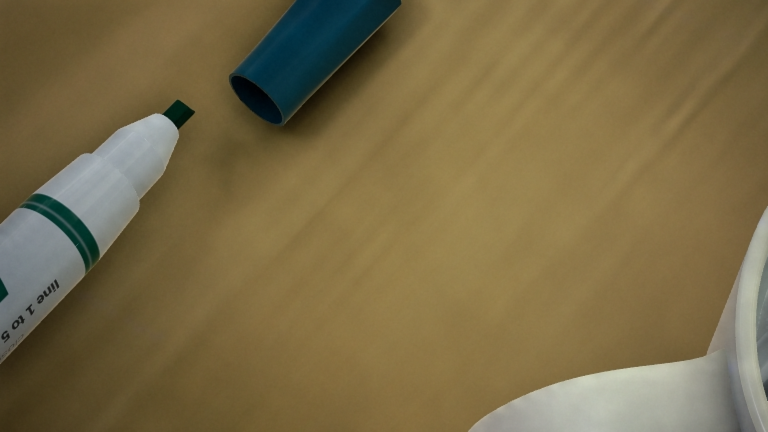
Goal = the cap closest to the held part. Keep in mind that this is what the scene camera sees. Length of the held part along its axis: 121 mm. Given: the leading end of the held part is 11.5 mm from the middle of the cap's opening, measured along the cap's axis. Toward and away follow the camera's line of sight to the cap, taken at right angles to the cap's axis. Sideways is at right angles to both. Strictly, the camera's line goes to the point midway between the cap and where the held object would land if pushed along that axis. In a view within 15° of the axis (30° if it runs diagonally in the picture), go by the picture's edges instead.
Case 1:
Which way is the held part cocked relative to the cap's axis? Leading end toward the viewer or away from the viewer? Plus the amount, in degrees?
Away, 9 degrees
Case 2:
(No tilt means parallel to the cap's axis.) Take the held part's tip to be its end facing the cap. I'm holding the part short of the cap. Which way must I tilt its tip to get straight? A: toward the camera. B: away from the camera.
A
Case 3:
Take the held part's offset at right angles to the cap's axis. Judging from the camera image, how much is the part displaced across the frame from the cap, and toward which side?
8.8 mm toward the left
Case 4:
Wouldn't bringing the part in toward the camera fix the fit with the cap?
No
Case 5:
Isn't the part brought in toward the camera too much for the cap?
Yes
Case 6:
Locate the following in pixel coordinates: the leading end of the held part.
x=190, y=103
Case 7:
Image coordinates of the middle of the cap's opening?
x=256, y=99
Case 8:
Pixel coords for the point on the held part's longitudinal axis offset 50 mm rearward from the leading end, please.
x=20, y=275
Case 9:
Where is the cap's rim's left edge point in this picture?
x=232, y=76
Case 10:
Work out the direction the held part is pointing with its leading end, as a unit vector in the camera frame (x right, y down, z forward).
[0.60, -0.65, 0.47]
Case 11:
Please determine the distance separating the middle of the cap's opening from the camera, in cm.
56.1 cm
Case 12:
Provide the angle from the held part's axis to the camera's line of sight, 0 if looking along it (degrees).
63 degrees
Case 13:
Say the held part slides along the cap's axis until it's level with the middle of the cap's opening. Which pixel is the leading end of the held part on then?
x=229, y=62
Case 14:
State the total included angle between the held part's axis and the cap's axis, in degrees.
9 degrees
